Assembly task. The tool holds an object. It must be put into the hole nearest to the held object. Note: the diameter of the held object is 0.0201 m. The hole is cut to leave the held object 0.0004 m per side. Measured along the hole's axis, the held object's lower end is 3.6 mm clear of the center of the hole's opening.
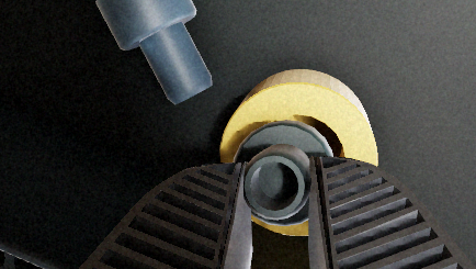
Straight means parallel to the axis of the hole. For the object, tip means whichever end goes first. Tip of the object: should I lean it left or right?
Left.

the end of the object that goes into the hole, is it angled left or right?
right

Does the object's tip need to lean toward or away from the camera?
It needs to lean toward the camera.

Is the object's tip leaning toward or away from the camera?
It's leaning away from the camera.

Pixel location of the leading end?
[287, 166]

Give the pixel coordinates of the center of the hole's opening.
[297, 161]

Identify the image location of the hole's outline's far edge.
[289, 206]

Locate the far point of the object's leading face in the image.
[279, 213]

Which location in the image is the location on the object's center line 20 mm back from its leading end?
[280, 177]

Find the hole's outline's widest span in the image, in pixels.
95 px

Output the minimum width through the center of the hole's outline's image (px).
91 px

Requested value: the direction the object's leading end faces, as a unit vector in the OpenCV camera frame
[0.07, 0.06, 1.00]

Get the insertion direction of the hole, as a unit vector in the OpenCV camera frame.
[0.06, -0.13, 0.99]

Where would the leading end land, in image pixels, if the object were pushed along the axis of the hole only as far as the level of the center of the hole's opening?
[288, 161]
